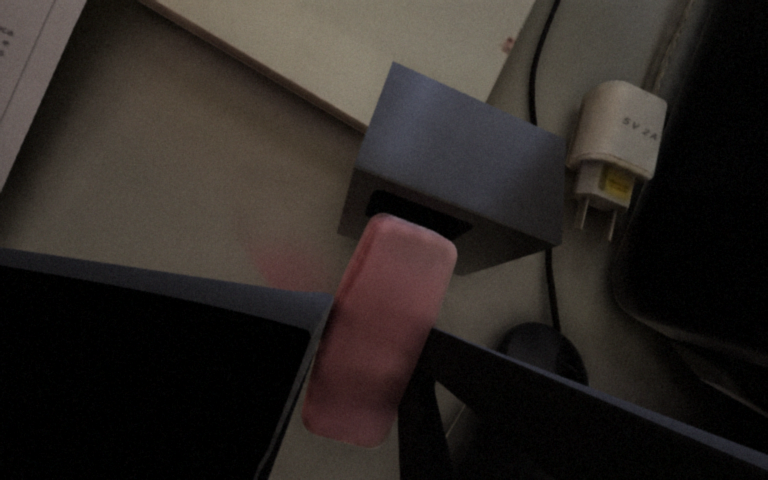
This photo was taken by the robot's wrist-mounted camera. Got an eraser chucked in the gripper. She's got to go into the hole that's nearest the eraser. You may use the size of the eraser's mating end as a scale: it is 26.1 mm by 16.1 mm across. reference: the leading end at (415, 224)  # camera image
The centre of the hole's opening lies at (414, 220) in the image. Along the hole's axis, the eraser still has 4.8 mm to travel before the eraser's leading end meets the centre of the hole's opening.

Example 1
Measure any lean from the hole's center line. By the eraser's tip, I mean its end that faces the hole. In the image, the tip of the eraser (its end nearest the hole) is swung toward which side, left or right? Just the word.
right
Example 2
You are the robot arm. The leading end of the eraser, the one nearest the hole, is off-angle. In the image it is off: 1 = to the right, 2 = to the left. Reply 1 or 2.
1
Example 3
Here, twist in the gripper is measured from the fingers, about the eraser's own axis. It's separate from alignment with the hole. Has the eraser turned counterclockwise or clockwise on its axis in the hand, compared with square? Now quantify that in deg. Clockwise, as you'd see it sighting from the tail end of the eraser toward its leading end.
0.7 deg clockwise
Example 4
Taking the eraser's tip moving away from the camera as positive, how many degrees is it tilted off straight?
-28.5°
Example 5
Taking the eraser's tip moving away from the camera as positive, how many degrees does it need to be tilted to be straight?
28.5°
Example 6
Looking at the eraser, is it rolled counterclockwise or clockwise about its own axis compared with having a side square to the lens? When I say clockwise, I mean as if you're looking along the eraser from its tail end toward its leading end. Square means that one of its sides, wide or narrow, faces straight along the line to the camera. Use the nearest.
clockwise
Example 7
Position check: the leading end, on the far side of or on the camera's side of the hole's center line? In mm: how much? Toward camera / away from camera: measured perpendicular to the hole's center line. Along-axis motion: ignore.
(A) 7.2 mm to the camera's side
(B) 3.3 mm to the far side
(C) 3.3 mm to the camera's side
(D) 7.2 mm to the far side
A
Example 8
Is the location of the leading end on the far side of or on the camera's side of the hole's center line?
camera's side
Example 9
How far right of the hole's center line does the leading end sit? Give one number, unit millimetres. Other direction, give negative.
0.4
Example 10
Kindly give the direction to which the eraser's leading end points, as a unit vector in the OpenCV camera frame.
[0.34, -0.93, -0.15]
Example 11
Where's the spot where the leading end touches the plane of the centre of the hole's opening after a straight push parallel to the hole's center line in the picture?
(419, 208)
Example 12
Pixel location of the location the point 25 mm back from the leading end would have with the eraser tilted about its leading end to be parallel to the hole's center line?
(390, 322)
